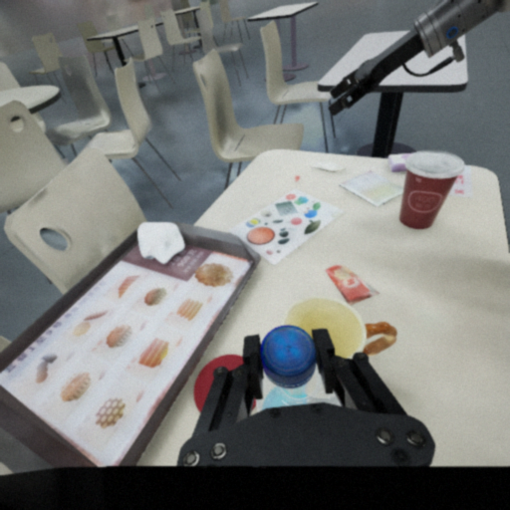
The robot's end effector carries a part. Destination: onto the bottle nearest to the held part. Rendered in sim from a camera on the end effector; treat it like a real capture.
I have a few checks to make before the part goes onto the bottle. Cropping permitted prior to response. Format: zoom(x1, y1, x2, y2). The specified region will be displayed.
zoom(220, 310, 350, 440)
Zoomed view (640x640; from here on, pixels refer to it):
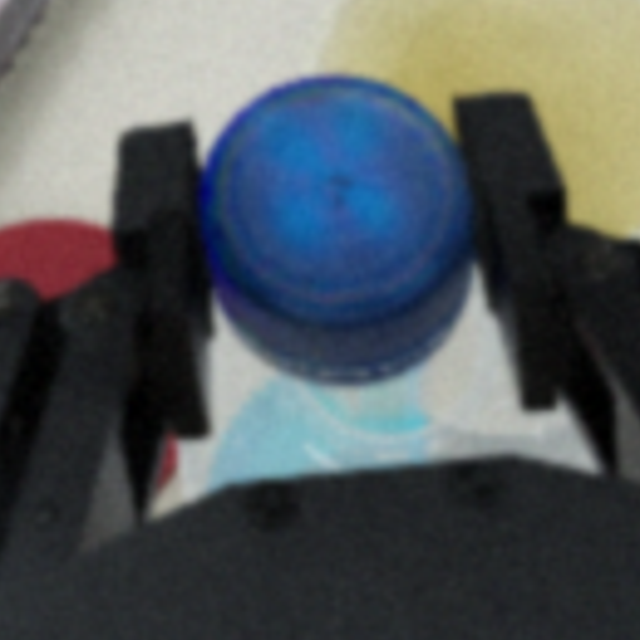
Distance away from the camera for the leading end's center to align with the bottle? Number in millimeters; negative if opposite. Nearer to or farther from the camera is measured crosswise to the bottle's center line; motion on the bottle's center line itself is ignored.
7.0
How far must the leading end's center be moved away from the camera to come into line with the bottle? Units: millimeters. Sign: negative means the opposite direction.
7.0
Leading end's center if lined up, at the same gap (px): (377, 201)
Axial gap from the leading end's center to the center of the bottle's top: 23.2 mm
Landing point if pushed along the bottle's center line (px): (346, 339)
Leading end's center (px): (339, 256)
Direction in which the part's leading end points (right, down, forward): [0.12, 0.71, 0.70]
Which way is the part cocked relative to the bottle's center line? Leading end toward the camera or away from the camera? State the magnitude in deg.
Away, 0.9°
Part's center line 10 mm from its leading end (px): (336, 217)
